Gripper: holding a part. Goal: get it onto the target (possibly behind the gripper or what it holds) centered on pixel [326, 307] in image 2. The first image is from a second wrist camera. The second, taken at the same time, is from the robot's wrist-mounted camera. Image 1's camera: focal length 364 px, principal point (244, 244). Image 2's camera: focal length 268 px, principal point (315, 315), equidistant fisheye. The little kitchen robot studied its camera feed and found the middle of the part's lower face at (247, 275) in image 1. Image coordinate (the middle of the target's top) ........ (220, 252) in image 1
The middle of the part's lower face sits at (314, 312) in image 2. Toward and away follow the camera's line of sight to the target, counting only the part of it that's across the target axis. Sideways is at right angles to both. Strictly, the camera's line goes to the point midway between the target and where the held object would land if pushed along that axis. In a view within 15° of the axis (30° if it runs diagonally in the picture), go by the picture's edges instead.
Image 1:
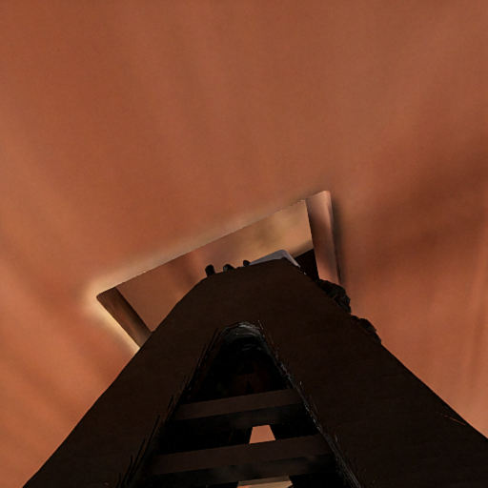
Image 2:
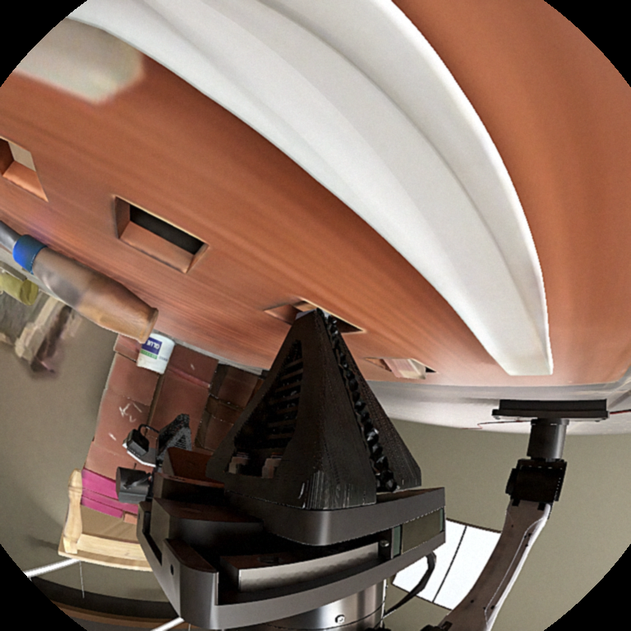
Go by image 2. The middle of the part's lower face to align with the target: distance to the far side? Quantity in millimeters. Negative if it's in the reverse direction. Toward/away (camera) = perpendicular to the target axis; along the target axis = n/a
0.2

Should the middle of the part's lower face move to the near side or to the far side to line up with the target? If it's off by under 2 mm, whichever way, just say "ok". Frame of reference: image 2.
ok

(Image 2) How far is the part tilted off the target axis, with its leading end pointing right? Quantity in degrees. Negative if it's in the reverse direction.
-1.2
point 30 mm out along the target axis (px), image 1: (297, 397)
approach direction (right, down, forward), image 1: [-0.33, -0.49, 0.81]
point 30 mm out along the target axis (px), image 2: (309, 370)
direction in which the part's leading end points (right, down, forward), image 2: [0.23, -0.90, 0.36]
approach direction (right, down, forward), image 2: [0.25, -0.91, 0.32]
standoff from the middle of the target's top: 3.7 mm
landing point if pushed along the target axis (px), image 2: (316, 304)
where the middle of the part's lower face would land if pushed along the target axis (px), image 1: (240, 263)

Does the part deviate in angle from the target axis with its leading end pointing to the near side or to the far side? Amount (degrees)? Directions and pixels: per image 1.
near side, 0.2 degrees
